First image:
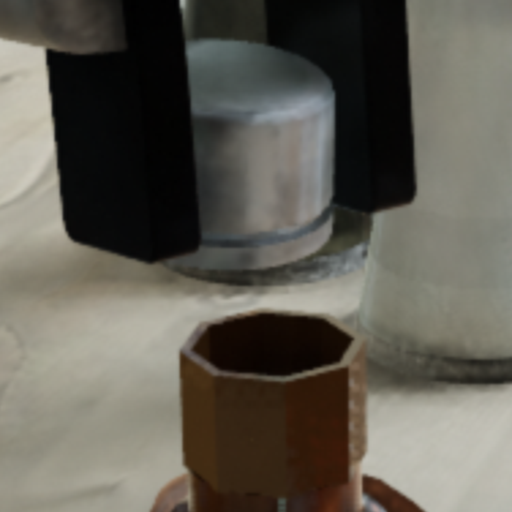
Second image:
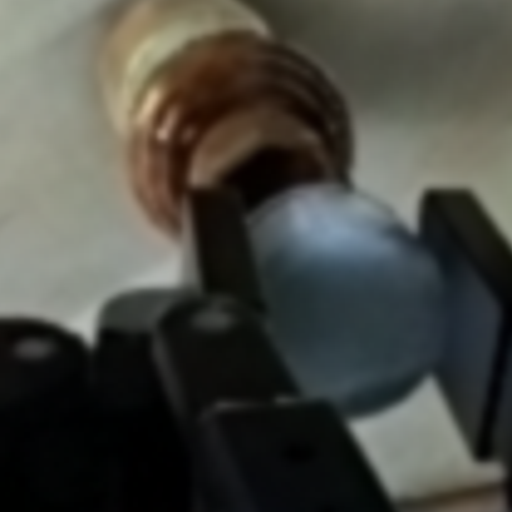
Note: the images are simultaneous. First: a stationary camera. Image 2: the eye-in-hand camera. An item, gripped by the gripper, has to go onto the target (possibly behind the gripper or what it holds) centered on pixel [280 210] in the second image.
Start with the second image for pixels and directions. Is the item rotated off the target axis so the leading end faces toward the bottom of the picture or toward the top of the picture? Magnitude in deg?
down, 6°

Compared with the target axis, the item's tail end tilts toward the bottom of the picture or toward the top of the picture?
up

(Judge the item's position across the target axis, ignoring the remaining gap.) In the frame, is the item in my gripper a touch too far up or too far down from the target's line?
down

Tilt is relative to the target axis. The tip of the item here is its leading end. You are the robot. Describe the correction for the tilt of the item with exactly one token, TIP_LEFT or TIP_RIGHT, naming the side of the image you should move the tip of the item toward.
TIP_LEFT

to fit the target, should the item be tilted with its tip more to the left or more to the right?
left
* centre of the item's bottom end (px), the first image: (217, 221)
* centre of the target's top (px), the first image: (272, 343)
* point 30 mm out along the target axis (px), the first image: (267, 124)
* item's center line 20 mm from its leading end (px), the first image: (226, 76)
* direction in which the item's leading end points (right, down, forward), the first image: [-0.06, 0.88, 0.47]
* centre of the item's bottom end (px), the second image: (321, 286)
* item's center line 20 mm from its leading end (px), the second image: (348, 322)
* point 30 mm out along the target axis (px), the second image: (321, 273)
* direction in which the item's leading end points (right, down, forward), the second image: [-0.04, -0.09, 1.00]
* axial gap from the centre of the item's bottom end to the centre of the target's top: 15.7 mm
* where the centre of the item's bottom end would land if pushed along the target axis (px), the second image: (300, 253)
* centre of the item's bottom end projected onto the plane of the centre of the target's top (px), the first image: (220, 334)

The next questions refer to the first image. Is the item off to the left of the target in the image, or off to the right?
It's off to the left.

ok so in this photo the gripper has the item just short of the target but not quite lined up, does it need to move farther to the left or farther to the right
farther to the right
